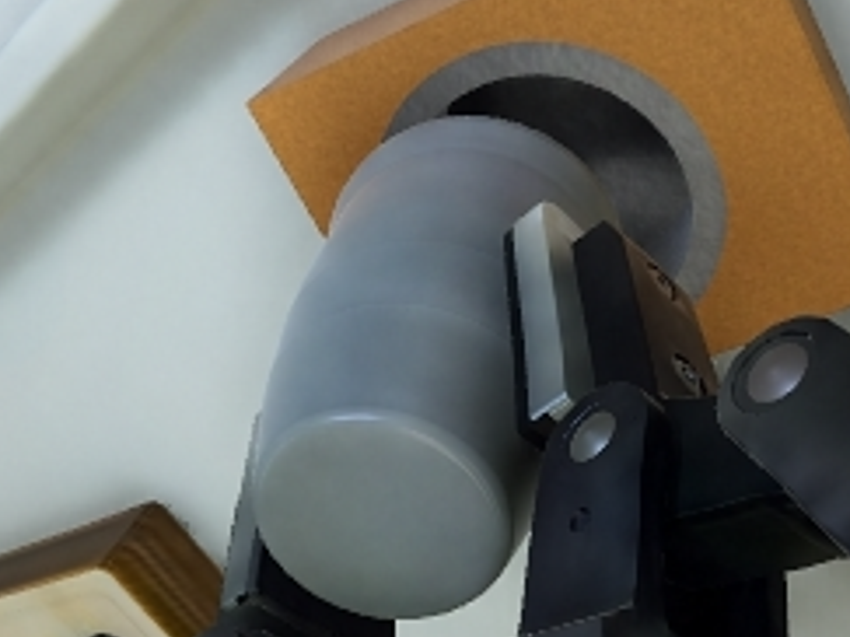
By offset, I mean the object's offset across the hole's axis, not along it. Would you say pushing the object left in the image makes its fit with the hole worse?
Yes
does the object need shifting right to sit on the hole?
yes
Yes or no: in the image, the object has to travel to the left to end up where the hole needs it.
No
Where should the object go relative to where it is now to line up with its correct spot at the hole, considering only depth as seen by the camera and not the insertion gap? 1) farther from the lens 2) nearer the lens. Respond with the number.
2
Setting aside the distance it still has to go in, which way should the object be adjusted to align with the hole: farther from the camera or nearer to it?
Nearer
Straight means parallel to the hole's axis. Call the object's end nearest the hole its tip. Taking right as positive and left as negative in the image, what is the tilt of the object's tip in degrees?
-3°
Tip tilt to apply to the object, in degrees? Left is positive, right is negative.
-3°
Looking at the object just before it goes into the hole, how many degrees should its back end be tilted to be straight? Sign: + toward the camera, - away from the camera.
-7°
